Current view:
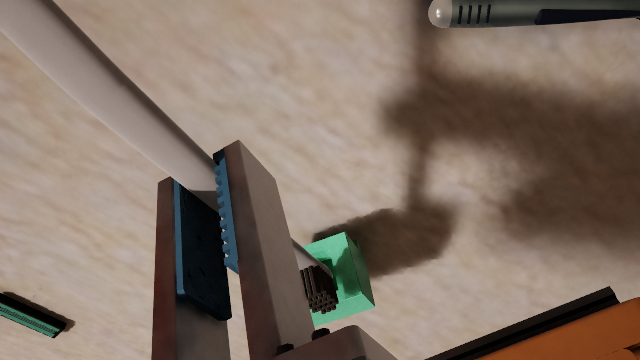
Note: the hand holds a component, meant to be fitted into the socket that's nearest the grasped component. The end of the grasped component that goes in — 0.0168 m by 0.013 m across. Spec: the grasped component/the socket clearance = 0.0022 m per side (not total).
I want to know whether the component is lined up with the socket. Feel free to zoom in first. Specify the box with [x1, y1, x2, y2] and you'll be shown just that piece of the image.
[270, 160, 470, 360]
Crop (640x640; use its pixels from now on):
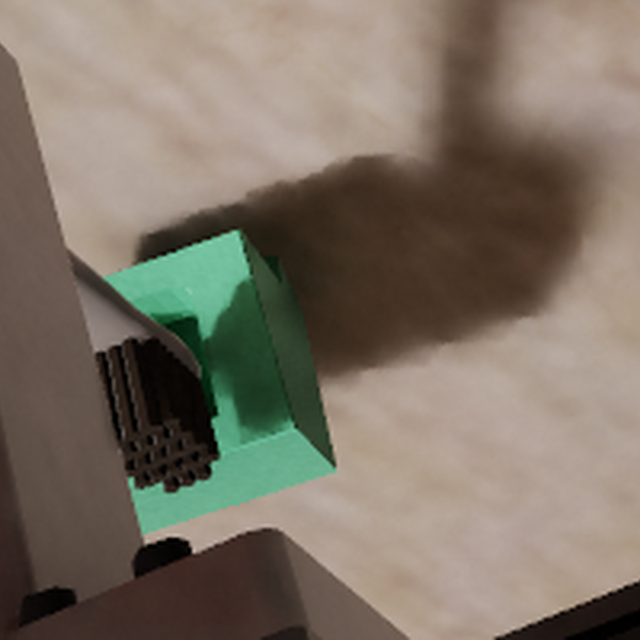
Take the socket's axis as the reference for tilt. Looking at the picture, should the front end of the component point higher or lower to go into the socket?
higher
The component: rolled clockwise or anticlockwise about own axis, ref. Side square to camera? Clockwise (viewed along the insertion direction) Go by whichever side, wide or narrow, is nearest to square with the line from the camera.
Clockwise
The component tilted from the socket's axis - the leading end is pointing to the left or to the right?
Right
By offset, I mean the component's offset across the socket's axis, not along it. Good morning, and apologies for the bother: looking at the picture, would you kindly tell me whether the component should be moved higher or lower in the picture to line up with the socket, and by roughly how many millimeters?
Higher, by 12.3 mm
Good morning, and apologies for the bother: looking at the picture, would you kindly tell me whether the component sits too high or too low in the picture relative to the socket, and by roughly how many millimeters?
Too low, by 12.3 mm
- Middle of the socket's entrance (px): (150, 364)
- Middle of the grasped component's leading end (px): (183, 434)
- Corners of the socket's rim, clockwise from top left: (81, 317), (188, 280), (223, 415), (110, 452)
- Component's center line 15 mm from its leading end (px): (136, 394)
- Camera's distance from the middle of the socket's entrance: 22.4 cm
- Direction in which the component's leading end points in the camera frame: [0.42, 0.54, 0.73]
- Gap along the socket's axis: 6.6 mm
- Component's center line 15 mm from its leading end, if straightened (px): (149, 408)
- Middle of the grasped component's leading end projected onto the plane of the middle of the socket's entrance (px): (196, 445)
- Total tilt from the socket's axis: 11°
